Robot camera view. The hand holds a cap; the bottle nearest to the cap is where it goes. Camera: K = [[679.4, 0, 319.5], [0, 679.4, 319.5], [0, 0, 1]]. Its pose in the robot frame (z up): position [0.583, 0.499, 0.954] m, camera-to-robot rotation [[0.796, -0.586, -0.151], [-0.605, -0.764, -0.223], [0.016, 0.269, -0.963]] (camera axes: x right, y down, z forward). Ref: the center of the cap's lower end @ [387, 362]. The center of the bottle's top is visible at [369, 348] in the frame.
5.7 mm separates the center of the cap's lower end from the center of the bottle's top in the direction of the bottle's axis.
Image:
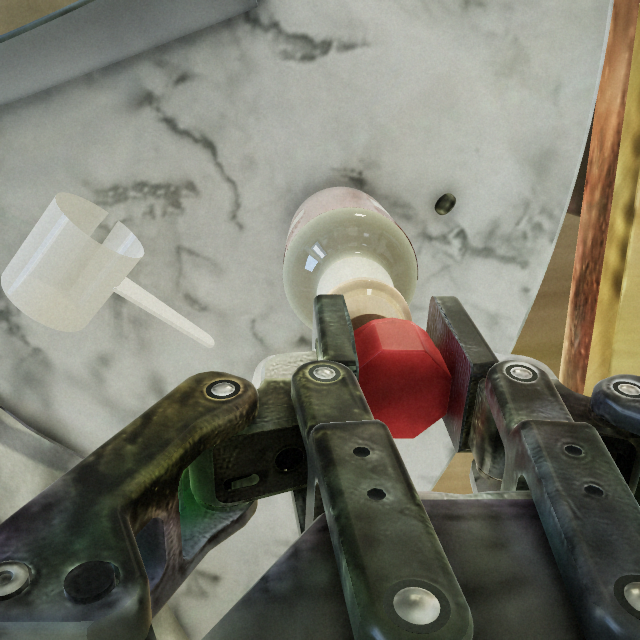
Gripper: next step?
Tilt the cap's rear end 12° toward the viewer, pivoting on its leading end. Shift the cap 3 mm to the left and 3 mm toward the viewer. Then guide it straight on.

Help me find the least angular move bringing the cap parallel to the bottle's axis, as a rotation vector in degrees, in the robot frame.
[-11, 4, 0]

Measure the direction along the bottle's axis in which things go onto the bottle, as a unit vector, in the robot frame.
[0.00, 0.00, -1.00]

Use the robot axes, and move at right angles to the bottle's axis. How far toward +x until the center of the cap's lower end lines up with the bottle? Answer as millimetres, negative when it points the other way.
-2

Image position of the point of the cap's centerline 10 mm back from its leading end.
[394, 384]

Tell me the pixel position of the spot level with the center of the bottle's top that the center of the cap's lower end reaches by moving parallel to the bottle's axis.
[384, 354]
